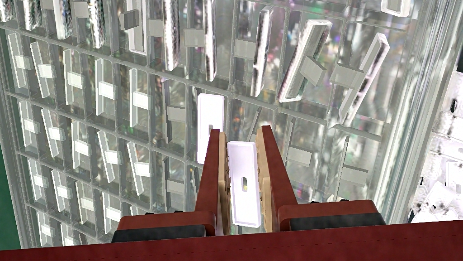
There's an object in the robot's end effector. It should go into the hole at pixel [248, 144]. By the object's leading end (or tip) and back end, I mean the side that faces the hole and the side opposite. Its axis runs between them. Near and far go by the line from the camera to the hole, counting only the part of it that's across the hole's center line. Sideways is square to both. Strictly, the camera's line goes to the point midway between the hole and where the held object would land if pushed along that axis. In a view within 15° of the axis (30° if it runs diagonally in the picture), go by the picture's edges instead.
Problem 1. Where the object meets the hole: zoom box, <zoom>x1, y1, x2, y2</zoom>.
<zoom>210, 71, 400, 261</zoom>
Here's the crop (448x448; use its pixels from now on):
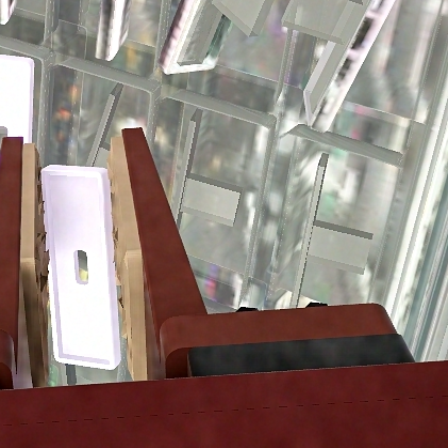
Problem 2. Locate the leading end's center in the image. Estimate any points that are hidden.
(85, 264)
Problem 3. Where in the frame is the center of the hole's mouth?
(90, 173)
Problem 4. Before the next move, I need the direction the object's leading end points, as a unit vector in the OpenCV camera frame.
[0.44, -0.24, 0.86]
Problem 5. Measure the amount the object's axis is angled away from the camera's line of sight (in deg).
32
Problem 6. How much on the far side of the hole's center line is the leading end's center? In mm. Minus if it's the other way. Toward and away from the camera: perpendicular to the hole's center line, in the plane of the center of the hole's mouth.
-3
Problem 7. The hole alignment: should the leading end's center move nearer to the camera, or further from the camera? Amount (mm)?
3 mm further
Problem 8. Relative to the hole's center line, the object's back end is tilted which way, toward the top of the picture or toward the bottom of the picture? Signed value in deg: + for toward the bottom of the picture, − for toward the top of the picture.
-4
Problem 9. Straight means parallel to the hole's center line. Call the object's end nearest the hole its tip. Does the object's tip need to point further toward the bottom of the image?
No
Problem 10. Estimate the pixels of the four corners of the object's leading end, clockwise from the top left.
(47, 163), (110, 167), (122, 363), (61, 355)
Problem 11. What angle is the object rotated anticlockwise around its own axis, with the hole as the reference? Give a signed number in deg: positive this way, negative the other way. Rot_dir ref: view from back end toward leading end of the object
14
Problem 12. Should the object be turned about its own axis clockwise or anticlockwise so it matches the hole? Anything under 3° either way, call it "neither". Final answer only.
clockwise
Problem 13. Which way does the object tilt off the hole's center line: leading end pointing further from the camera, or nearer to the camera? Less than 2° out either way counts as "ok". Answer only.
further
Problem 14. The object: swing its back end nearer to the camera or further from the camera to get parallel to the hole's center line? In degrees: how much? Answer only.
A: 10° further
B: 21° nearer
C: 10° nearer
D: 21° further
A
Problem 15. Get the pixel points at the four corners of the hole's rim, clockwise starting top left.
(49, 62), (150, 93), (128, 278), (37, 243)
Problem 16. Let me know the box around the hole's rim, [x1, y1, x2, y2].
[37, 62, 150, 278]
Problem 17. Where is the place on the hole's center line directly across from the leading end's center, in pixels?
(30, 225)
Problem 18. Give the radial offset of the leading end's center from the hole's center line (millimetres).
12
